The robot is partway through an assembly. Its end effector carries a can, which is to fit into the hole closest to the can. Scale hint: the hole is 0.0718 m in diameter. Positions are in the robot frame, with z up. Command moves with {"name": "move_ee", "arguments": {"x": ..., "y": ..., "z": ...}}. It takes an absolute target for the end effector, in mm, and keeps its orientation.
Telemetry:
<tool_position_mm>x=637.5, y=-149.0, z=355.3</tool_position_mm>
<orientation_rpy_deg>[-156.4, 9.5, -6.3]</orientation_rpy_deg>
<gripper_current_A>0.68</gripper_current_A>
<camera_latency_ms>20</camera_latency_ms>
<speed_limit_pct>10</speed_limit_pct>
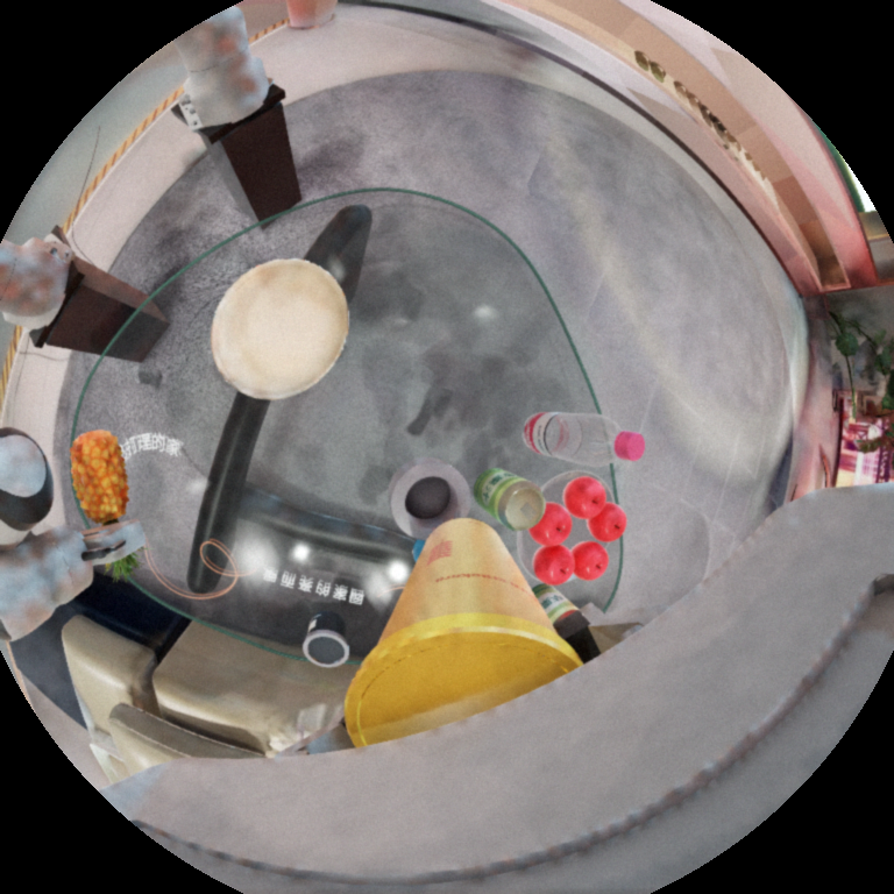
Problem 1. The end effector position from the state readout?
x=637.5, y=-149.0, z=355.3
